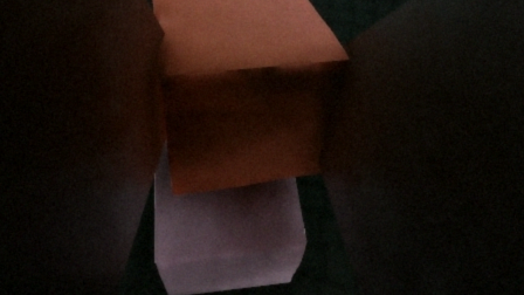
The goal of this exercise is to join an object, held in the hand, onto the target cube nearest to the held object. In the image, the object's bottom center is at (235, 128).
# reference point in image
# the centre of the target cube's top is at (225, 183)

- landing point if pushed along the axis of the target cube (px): (235, 139)
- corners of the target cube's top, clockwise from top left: (153, 129), (284, 119), (310, 246), (150, 266)
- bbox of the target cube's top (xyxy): [150, 119, 310, 266]
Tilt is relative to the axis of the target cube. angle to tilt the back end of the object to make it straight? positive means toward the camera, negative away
+13.7°
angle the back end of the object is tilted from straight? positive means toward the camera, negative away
-13.7°
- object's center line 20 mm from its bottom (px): (238, 62)
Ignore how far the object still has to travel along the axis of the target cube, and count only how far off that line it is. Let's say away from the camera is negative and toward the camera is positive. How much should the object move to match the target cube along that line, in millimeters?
+12.5 mm
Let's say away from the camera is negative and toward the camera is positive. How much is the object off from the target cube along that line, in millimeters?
-12.5 mm
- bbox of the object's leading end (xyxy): [162, 79, 324, 198]
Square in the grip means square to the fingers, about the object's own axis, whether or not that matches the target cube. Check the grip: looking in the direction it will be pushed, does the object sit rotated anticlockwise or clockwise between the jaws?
It sits rotated anticlockwise between the jaws.
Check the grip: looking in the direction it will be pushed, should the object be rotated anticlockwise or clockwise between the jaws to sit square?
It should be rotated clockwise between the jaws.
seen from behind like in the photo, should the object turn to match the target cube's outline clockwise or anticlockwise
clockwise
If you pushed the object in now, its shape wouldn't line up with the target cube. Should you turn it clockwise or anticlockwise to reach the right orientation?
Turn it clockwise.
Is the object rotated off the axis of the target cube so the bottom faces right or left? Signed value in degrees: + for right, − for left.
-0.7
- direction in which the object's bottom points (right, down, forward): [-0.07, 0.77, 0.63]
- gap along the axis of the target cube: 5.0 mm
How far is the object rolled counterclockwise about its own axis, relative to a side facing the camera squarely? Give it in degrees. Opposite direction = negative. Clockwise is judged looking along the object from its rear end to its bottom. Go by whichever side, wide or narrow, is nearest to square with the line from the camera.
12.8
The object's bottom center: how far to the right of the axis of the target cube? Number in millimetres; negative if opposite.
2.2
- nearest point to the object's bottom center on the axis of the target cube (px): (225, 174)
